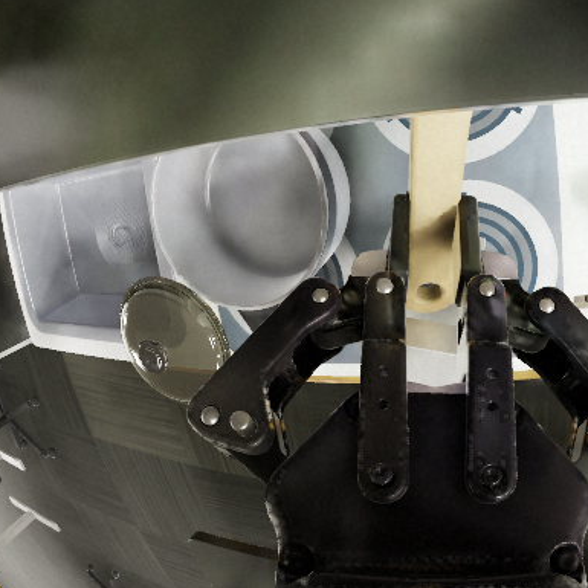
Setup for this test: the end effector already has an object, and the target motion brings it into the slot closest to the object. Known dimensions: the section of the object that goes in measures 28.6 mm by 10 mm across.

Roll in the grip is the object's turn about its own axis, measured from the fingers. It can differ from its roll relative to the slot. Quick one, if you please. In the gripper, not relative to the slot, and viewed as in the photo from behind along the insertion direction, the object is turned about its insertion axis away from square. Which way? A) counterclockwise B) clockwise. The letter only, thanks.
A
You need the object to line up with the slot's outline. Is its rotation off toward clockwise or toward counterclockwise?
It's off toward counterclockwise.
